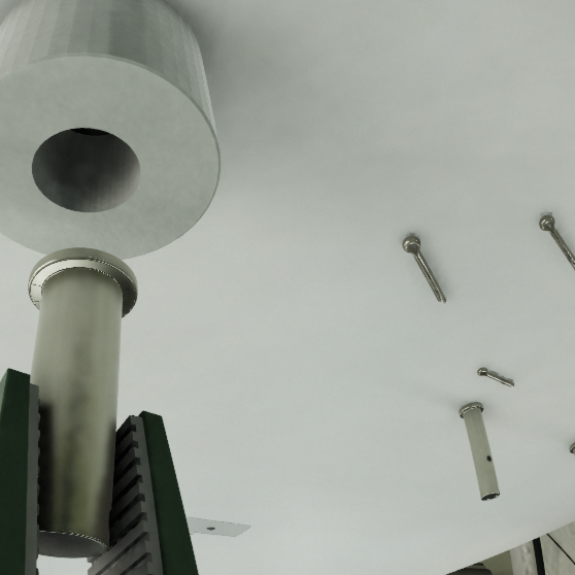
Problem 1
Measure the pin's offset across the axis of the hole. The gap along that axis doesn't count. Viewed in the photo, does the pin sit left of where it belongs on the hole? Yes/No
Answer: No
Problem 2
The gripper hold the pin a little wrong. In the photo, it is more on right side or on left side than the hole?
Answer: Right side
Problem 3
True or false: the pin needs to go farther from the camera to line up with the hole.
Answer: False
